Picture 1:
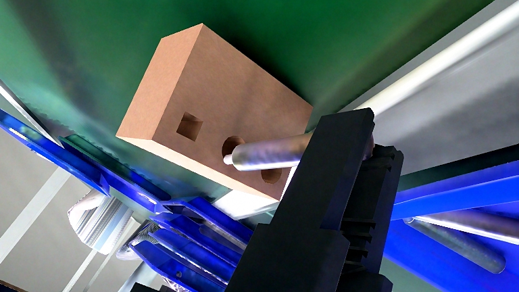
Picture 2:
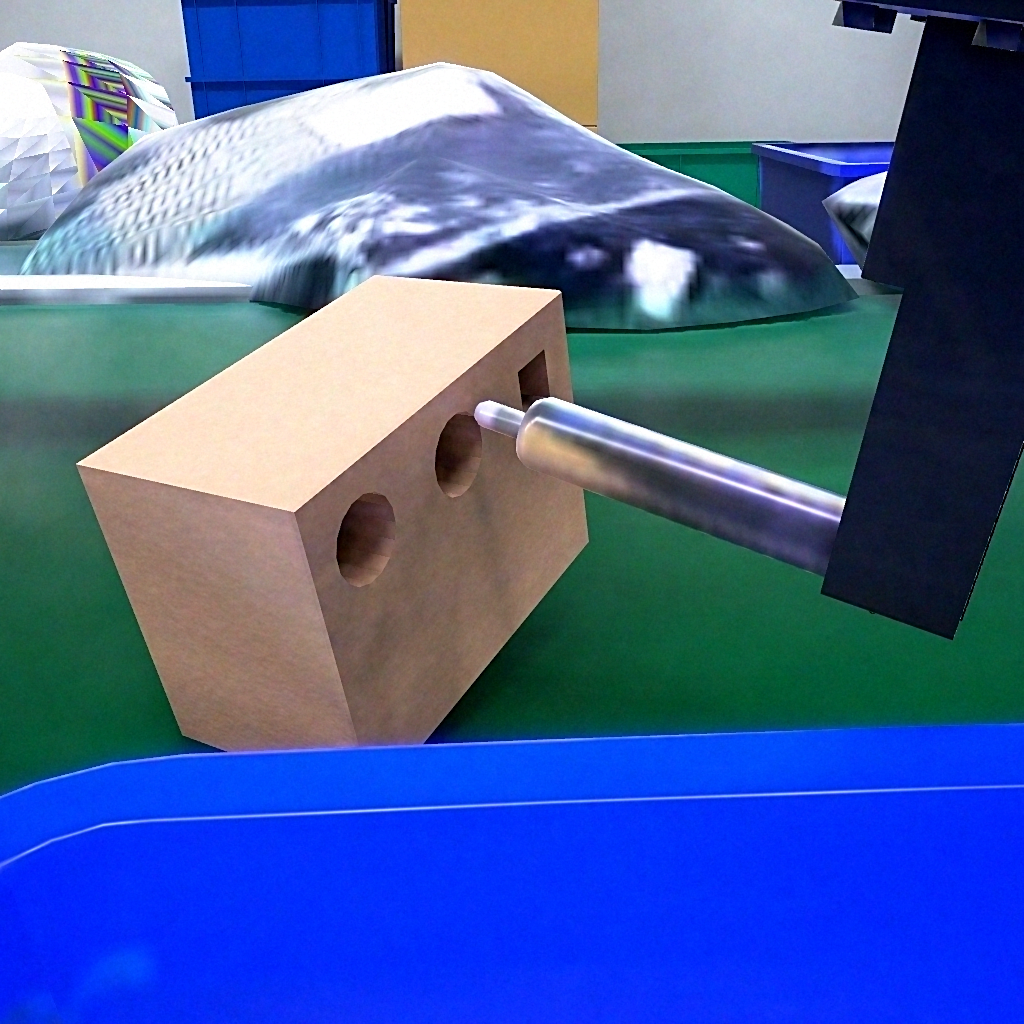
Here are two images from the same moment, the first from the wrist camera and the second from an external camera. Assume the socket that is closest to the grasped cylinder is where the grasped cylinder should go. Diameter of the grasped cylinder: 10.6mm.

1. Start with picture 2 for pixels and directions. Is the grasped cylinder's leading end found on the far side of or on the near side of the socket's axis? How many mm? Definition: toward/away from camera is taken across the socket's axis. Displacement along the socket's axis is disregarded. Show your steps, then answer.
Picture 2: leading end at x=478, y=411, socket at x=459, y=454
Picture 1: leading end at x=225, y=159, socket at x=234, y=150
Let g be the gap along the axis, d the offset away from picture 2's camera, and s the offset downward in picture 2
s ≈ -6.8 mm
In picture 2 it looks 1.8 mm out along the axis: 0.85 g + 0.52 d + 0.01 s = 1.8
In picture 1 it looks -3.1 mm out along the axis: 0.58 g - 0.52 d + 0.63 s = -3.1
Solving: g = 2.1 mm, d = 0.1 mm
Answer: far side, 0.1 mm
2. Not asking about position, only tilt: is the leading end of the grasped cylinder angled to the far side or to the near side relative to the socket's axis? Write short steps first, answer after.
If it were straight, the grasped cylinder would be seen about 59° from end-on
It's seen about 64° from end-on
Its rear end leans 64 - 59 = 5° to the far side, so its leading end points to the near side
Answer: near side
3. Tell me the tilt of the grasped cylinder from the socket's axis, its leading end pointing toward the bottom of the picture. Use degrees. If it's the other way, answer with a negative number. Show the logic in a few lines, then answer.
Leading end at x=478, y=411
50 mm back along its center line: x=806, y=526
If it were straight, that would be at x=817, y=460
The difference has a component of 67.1 px toward the bottom of the picture
At about 7.86 px/mm, that's 67.1 / 7.86 = 8.5 mm
Its rear end leans asin(8.5 / 50) = 10° that way, so its leading end points toward the top of the picture
Answer: -10
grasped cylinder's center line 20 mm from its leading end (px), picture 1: x=259, y=155
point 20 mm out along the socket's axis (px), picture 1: x=264, y=154
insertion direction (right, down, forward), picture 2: [-0.86, -0.17, 0.48]
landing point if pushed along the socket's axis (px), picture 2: x=466, y=409
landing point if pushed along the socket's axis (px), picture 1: x=222, y=159
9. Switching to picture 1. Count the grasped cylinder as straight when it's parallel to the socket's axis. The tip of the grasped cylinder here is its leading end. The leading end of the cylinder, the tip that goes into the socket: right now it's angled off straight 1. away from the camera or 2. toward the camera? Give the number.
2
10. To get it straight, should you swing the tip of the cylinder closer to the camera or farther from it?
farther
